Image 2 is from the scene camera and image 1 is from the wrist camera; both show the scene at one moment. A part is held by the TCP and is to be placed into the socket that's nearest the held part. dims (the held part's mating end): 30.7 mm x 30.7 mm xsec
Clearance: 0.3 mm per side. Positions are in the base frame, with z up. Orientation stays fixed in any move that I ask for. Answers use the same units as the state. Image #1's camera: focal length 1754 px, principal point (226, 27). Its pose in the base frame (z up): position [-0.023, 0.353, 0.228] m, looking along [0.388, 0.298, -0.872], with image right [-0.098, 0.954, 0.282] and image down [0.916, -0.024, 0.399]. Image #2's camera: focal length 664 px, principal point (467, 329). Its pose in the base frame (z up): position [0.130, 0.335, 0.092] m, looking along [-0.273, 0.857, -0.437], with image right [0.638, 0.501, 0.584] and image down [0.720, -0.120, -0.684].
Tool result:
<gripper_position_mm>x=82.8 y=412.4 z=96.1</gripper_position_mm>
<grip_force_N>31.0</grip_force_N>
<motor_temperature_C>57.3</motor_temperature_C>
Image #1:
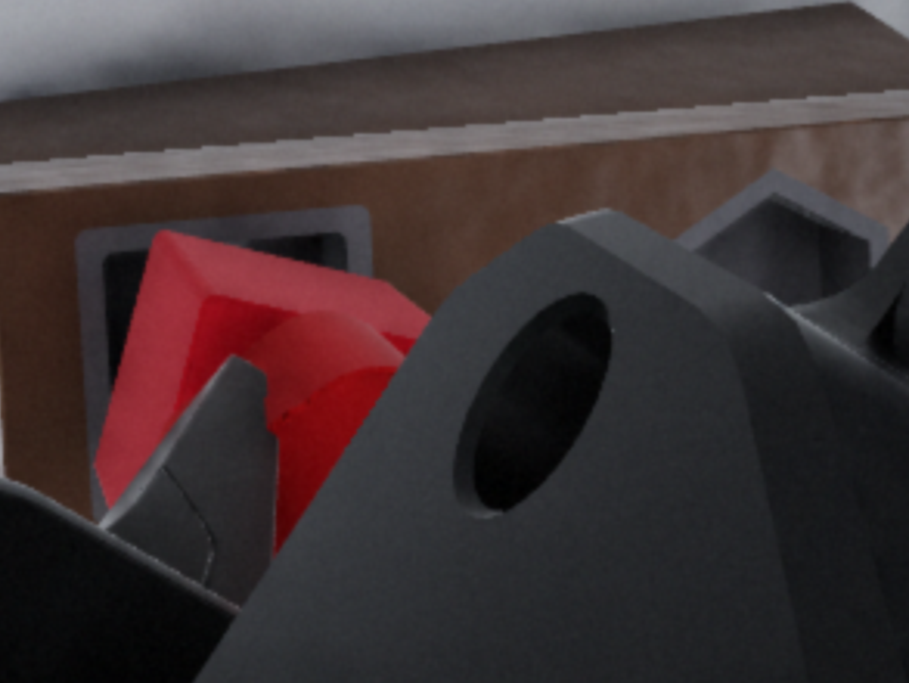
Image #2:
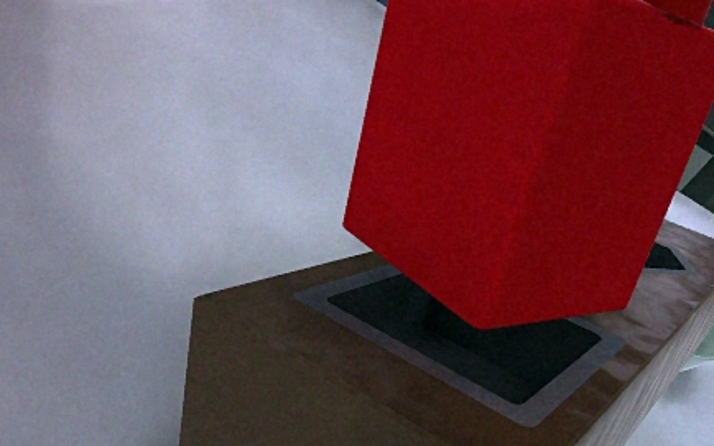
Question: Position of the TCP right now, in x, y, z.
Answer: x=82.8 y=412.4 z=96.1
